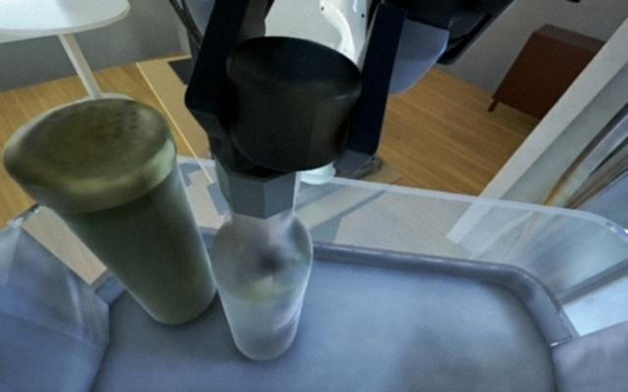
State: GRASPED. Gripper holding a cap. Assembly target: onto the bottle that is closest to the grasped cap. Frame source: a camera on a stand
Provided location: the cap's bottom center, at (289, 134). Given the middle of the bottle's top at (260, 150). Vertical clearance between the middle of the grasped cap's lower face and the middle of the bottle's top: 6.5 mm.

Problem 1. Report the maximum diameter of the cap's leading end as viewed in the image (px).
114 px

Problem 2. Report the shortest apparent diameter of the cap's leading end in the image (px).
69 px

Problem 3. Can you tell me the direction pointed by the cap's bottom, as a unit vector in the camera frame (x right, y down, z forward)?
[-0.18, 0.65, 0.74]

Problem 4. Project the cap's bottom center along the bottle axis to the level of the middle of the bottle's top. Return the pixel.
(287, 152)

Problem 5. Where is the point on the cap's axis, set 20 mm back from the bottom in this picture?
(299, 61)

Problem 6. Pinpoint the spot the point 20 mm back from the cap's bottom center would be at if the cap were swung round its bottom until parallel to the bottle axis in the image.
(294, 60)

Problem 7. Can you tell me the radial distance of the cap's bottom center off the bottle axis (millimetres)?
8.0 mm
